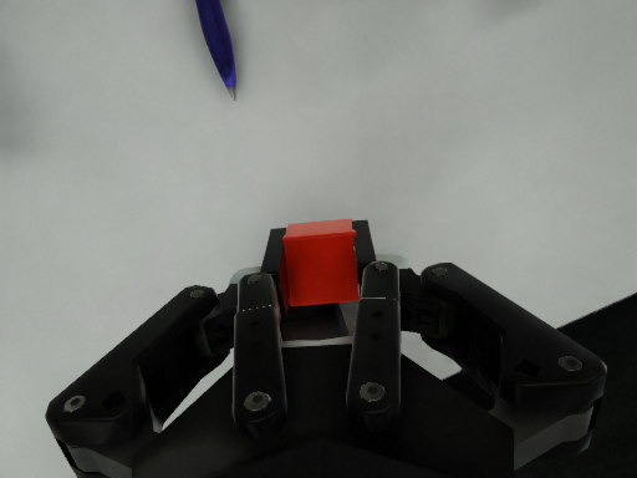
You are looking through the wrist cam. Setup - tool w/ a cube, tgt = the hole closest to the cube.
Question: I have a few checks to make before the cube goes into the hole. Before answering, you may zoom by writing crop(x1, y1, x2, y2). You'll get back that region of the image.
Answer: crop(220, 190, 450, 420)
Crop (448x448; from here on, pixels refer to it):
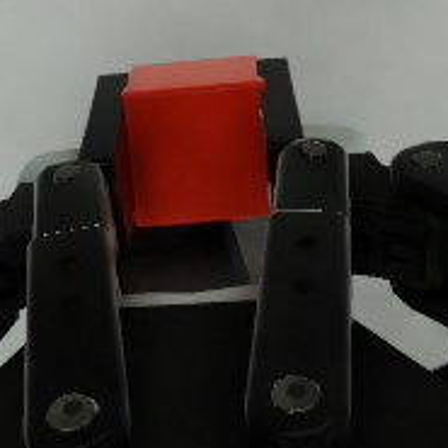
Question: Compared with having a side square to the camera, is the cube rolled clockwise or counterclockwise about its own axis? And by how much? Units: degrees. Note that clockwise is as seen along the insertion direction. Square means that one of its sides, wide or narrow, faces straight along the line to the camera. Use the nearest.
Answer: clockwise, 2°
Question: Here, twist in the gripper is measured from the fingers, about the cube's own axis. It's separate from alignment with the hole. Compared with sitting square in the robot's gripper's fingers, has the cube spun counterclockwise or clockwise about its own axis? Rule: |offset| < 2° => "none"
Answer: none
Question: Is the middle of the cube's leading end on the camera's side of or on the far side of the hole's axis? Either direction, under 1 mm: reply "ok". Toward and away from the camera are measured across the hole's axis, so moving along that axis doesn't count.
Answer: camera's side
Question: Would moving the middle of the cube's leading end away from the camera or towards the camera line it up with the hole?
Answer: away
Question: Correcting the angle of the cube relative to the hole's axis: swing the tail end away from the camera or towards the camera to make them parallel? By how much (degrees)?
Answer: towards, 19°
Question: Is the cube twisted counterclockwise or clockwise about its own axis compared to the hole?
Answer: clockwise
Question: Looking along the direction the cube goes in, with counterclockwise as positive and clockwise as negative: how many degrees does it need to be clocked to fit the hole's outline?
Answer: 10°
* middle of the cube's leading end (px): (205, 200)
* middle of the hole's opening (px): (163, 247)
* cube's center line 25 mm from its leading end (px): (195, 91)
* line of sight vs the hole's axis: 48°
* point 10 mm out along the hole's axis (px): (158, 215)
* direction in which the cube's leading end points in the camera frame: [0.10, 0.97, 0.22]
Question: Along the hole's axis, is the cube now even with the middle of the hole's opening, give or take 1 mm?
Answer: no
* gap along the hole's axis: 19.1 mm
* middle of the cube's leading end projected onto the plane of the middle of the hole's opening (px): (212, 263)
